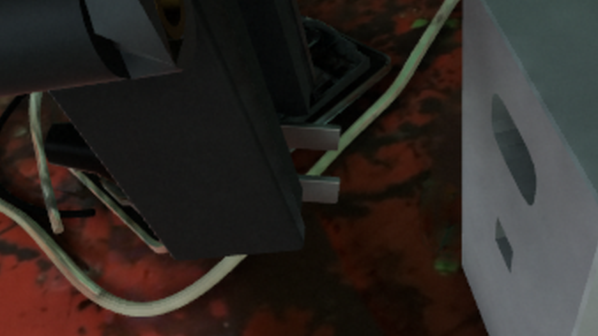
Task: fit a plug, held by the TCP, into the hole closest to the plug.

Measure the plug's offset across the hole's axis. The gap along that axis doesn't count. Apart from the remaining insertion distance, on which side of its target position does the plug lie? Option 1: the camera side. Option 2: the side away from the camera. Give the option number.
1
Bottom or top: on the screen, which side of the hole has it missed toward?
top
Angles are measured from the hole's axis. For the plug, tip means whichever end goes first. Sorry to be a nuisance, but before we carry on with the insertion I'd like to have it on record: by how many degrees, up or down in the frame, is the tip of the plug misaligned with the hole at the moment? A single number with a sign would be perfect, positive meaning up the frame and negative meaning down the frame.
-18°
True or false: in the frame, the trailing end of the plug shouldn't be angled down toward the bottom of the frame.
False
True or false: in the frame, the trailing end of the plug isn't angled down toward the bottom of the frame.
True
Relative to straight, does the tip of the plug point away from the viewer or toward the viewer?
away
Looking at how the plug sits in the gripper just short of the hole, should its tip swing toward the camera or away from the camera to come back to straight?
Its tip should swing 3° toward the camera.
